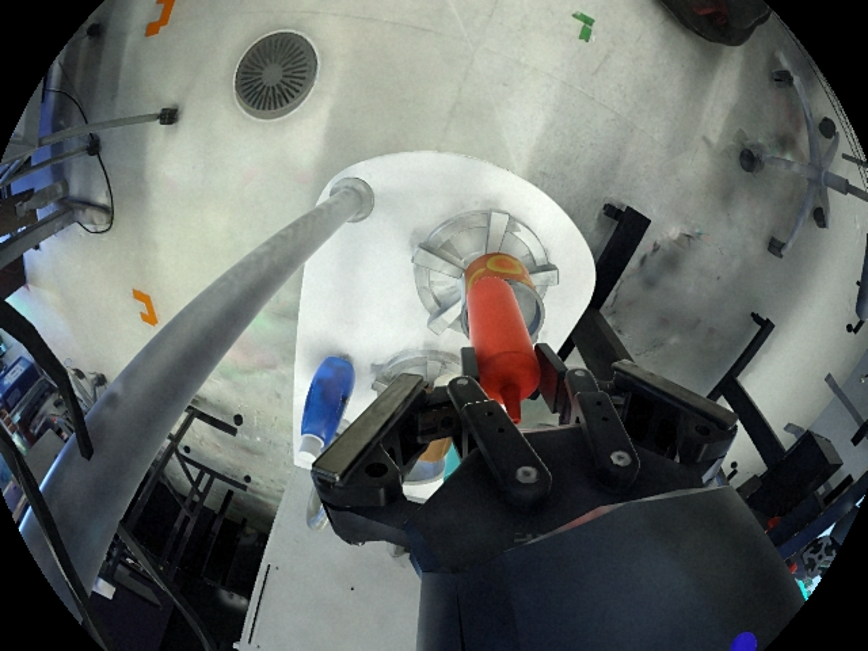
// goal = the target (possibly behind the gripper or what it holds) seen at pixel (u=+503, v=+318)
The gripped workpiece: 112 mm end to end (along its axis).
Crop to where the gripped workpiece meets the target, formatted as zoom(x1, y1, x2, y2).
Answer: zoom(330, 170, 620, 460)
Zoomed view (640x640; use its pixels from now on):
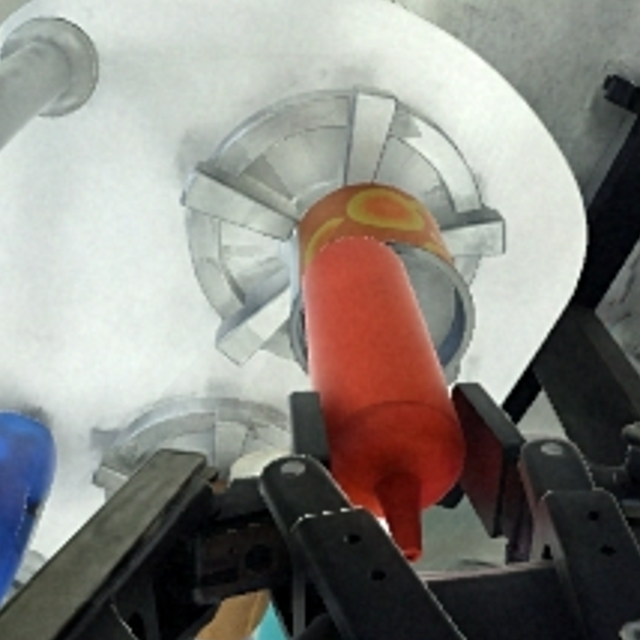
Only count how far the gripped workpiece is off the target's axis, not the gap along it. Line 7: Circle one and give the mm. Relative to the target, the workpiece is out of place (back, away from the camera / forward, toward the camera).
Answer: Forward, toward the camera, 23 mm
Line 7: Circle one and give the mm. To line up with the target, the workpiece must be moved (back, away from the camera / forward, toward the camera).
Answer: Back, away from the camera, 23 mm
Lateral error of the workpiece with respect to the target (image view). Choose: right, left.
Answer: Left
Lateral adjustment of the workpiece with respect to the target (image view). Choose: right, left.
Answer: Right
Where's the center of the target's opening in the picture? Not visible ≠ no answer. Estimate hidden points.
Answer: [382, 328]
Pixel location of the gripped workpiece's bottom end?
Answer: [354, 282]
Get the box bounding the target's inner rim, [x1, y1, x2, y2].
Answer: [299, 252, 464, 394]
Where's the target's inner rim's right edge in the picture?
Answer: [464, 309]
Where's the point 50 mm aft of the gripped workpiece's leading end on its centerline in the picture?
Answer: [374, 373]
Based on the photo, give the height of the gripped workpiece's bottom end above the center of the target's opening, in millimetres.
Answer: 4 mm
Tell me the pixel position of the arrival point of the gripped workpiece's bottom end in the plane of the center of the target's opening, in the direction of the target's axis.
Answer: [352, 276]
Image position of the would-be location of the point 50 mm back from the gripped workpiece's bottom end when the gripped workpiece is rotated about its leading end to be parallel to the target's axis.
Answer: [373, 372]
